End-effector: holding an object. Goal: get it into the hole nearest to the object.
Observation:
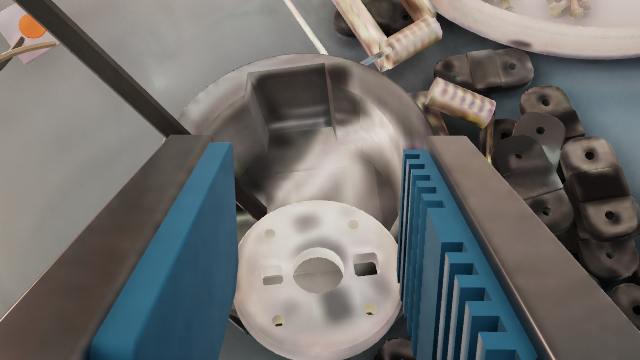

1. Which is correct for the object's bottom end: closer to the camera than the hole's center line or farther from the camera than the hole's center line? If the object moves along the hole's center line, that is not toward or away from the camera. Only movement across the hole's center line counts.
Closer
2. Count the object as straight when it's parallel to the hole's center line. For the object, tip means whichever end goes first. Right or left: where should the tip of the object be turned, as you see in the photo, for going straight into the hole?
right
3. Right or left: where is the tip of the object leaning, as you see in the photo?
left
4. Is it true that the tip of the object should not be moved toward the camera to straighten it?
Yes
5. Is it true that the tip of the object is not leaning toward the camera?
No
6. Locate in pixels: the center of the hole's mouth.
x=294, y=174
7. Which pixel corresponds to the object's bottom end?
x=317, y=279
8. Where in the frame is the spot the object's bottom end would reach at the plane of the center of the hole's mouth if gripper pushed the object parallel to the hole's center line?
x=320, y=287
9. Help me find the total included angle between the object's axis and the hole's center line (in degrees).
15°
